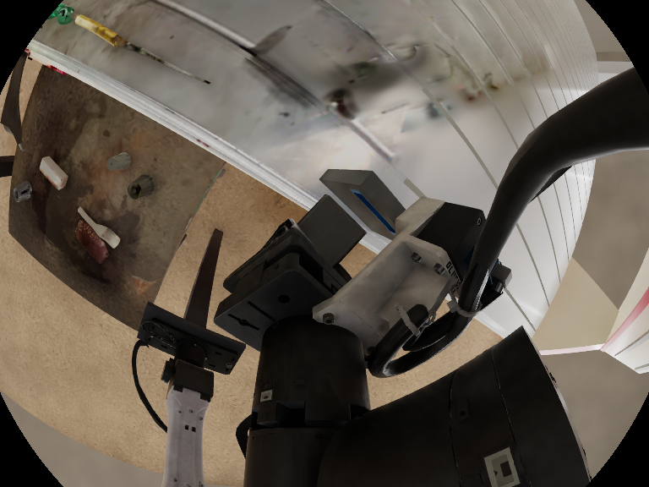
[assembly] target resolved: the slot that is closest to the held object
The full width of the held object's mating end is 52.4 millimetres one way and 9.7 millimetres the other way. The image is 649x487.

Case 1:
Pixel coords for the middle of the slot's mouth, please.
[377, 214]
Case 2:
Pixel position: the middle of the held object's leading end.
[347, 213]
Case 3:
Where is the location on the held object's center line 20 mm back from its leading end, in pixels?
[332, 230]
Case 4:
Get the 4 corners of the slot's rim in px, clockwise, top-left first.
[353, 192], [361, 194], [399, 235], [390, 231]
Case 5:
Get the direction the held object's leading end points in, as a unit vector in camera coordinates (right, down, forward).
[0.65, -0.76, -0.01]
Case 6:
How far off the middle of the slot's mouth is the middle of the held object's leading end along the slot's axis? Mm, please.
17.8 mm
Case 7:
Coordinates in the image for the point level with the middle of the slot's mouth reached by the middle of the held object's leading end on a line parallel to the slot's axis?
[359, 198]
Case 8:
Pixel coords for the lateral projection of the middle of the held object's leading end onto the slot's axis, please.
[365, 229]
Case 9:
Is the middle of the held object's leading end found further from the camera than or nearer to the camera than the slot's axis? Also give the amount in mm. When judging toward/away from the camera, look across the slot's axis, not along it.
Hard to tell from this view: probably between 10.0 mm nearer and 7.0 mm further. A closer look or another angle would help.
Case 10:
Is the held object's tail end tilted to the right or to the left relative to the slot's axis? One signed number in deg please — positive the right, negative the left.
-1
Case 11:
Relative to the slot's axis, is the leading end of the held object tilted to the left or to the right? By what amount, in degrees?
1° right
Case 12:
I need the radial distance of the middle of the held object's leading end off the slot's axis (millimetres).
21.4
